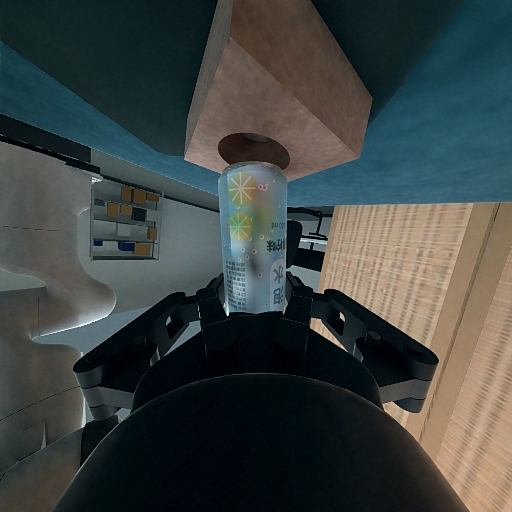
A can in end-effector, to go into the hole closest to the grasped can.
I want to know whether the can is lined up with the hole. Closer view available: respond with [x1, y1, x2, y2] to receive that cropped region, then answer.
[140, 80, 410, 350]
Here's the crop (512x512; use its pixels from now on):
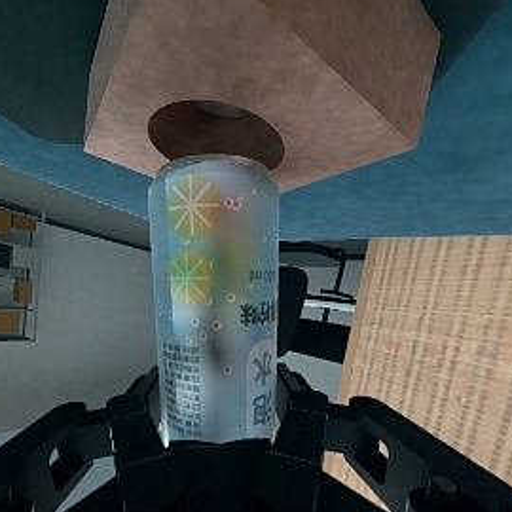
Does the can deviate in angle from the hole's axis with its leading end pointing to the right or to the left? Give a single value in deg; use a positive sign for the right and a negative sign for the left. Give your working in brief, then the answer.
Leading end at (213, 177)
50 mm back along its center line: (215, 295)
If it were straight, that would be at (196, 294)
The difference has a component of 18.4 px to the right
At about 2.21 px/mm, that's 18.4 / 2.21 = 8.3 mm
Its tail end leans asin(8.3 / 50) = 10° that way, so its leading end points to the left
So: -10
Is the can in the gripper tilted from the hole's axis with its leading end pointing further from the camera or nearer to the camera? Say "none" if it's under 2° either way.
Nearer
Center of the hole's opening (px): (216, 148)
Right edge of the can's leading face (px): (269, 178)
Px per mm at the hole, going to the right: 2.4
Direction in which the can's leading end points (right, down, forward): [-0.01, -0.98, -0.19]
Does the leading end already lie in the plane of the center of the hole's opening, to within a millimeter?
No
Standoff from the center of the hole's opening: 11.7 mm
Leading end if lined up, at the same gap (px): (212, 177)
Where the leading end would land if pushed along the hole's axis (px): (217, 148)
